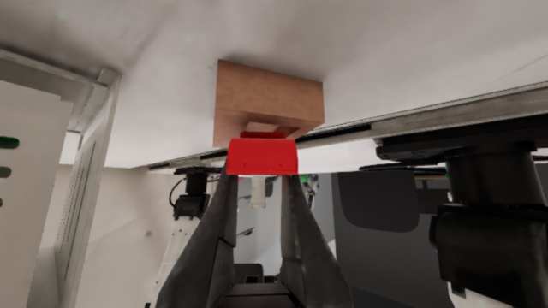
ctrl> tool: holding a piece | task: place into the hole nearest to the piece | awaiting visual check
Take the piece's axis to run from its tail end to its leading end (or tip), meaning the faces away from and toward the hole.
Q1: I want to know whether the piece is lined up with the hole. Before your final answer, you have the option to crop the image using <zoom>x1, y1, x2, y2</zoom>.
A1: <zoom>150, 0, 400, 250</zoom>
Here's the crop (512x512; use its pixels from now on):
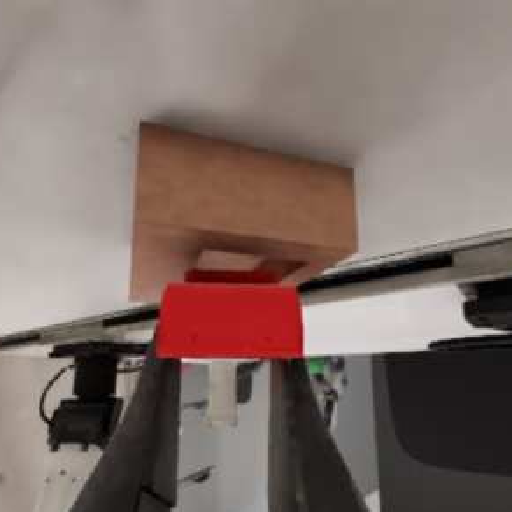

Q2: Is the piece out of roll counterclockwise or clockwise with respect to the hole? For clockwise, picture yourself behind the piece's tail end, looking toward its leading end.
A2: Counterclockwise

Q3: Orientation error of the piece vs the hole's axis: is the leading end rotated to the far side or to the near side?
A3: Near side

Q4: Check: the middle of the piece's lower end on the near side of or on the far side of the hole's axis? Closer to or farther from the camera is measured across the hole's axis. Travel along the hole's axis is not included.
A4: Near side

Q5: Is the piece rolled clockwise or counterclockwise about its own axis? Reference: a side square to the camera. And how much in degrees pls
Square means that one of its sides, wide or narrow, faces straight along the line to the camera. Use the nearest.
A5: 0 degrees

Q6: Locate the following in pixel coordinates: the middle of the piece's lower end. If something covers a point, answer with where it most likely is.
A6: [231, 280]

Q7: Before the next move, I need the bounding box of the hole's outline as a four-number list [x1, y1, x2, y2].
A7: [175, 249, 309, 302]

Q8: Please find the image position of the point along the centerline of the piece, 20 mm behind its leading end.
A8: [230, 345]

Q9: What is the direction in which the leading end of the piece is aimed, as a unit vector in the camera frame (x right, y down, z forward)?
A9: [0.00, -0.99, 0.13]

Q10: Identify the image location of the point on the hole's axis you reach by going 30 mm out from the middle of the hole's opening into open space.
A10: [230, 360]

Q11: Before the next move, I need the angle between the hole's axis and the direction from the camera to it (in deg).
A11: 74 degrees

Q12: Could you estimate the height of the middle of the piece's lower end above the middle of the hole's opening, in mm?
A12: 7.1 mm

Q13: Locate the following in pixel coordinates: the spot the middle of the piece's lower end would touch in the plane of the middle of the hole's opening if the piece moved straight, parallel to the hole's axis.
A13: [231, 258]

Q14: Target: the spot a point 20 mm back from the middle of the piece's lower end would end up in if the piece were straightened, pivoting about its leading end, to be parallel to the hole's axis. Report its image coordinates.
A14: [230, 345]
